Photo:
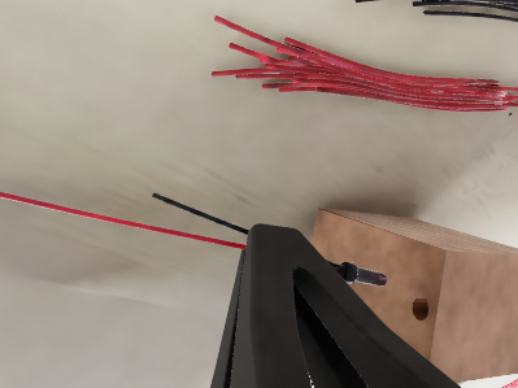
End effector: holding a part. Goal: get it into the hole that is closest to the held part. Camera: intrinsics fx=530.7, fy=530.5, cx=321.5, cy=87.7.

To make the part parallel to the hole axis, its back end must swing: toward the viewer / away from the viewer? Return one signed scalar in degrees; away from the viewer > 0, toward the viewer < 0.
-6
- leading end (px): (384, 280)
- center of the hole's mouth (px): (420, 308)
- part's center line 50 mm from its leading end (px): (227, 242)
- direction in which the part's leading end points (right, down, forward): [0.84, 0.34, 0.43]
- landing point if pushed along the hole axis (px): (419, 281)
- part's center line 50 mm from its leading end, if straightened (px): (231, 278)
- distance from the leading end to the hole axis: 7.7 mm
